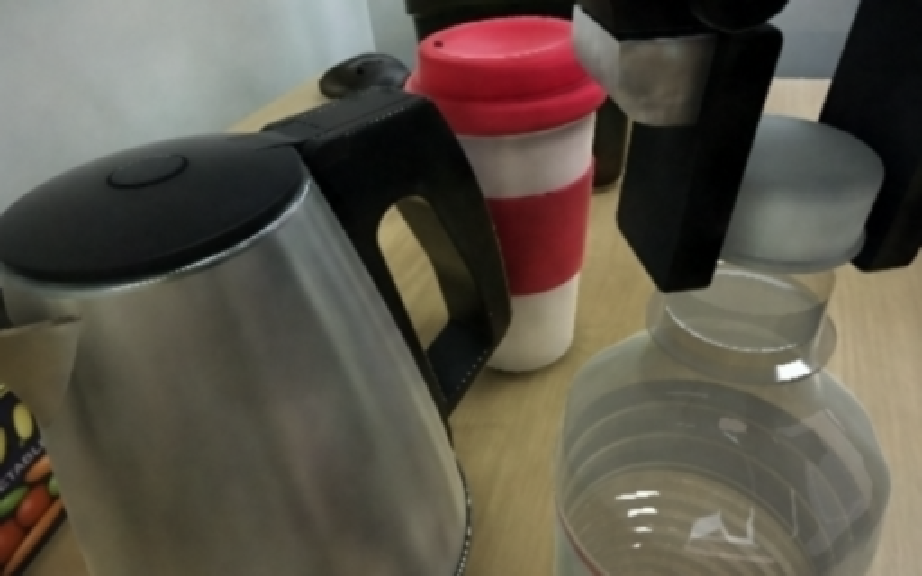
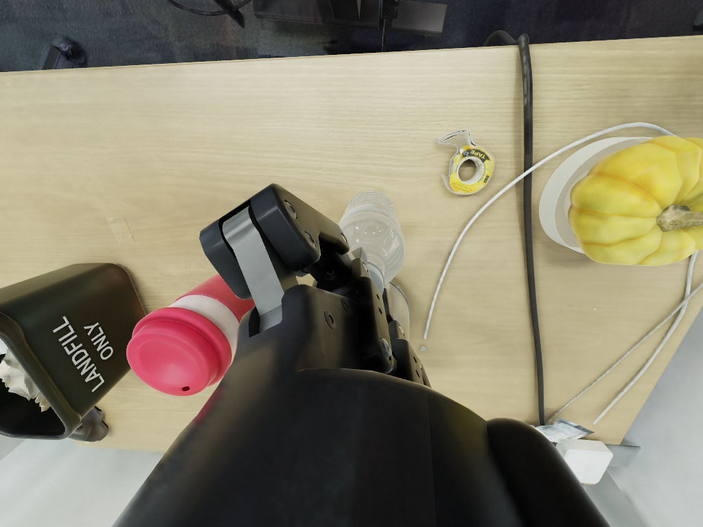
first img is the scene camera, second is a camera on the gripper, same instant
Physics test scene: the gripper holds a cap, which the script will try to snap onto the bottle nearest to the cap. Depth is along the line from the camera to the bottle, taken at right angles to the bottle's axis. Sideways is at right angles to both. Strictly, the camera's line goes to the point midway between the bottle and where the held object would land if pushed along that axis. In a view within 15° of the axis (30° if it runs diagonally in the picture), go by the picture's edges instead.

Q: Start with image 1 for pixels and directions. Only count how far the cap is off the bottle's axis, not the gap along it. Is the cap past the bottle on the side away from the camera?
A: Yes
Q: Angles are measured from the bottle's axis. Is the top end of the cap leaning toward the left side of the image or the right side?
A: Right side
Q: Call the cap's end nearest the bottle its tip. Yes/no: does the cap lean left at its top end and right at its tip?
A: no
